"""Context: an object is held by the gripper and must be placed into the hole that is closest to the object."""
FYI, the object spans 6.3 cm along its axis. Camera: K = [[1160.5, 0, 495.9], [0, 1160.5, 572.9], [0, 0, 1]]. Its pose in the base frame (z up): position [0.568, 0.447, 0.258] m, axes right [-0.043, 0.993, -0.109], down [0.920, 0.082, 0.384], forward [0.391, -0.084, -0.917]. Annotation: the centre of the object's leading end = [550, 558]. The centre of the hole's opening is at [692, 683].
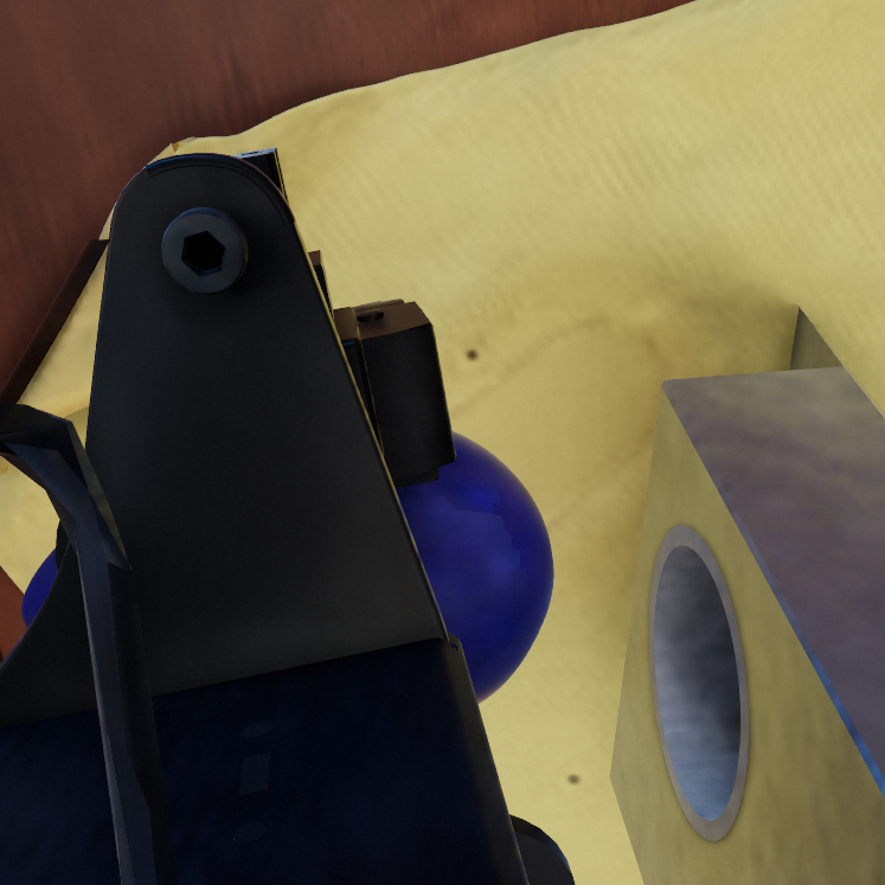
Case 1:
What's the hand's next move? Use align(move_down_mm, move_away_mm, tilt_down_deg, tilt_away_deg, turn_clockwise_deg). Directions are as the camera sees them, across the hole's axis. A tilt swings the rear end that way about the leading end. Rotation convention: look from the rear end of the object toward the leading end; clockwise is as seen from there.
align(18.5, 21.4, -1, -1, 0)

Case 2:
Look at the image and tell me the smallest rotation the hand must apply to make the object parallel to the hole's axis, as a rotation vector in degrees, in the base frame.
[-1, 0, -1]

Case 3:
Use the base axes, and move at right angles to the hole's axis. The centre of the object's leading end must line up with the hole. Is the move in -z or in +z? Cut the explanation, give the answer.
-z

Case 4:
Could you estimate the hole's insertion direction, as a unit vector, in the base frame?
[-0.07, 0.96, -0.28]

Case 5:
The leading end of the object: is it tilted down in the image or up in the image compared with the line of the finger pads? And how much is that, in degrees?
down, 6 degrees

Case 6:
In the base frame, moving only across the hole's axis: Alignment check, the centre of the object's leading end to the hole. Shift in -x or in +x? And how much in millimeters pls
+x, 26.2 mm

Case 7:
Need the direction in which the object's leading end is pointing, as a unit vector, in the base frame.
[-0.09, 0.96, -0.27]

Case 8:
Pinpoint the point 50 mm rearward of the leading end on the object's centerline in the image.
[135, 605]

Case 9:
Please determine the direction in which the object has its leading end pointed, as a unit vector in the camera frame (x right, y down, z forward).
[0.99, -0.11, 0.13]

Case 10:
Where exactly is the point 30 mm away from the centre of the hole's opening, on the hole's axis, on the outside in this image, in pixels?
[487, 707]

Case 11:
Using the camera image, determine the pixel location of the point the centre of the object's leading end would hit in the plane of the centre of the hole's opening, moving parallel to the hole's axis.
[727, 541]

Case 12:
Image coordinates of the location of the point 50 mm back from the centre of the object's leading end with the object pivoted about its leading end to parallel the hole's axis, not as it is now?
[133, 599]
